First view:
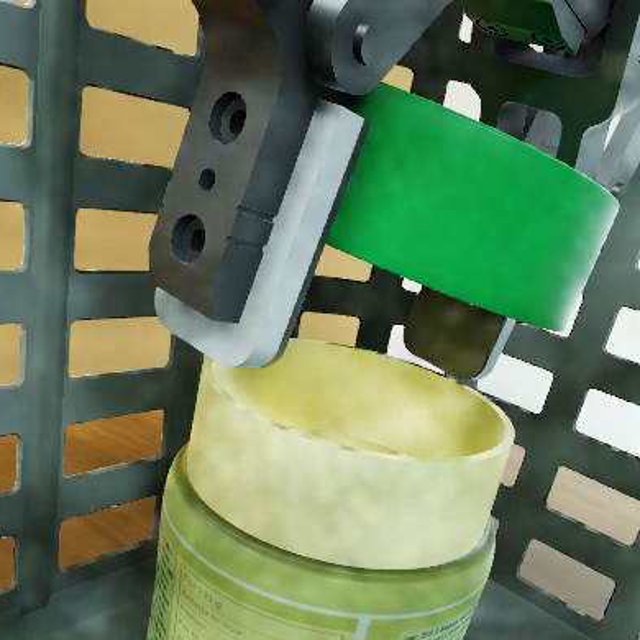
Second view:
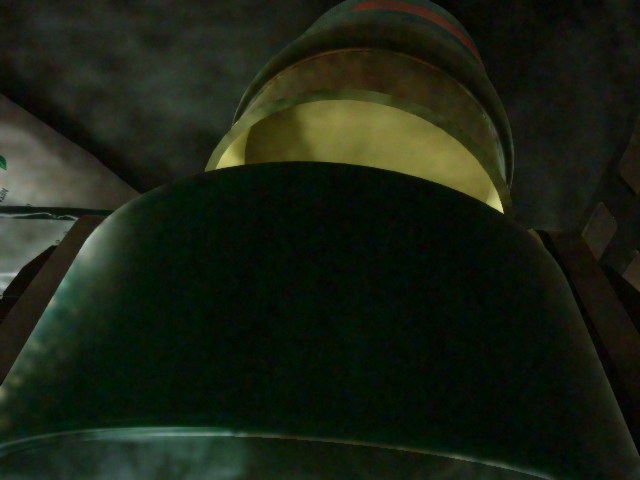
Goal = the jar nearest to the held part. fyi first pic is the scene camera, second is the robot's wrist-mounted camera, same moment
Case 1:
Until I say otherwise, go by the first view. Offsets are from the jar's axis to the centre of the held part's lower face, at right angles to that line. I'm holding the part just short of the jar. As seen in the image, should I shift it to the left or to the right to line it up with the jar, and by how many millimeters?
To the right, 0.7 mm
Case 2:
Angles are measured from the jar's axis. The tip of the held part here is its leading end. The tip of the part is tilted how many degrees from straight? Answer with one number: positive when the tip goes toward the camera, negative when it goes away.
+4°
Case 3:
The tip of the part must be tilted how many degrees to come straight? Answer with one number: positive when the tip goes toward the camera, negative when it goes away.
-4°
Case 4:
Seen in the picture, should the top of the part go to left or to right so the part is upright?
left
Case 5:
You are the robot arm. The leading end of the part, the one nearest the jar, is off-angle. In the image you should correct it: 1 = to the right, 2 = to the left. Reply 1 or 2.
1
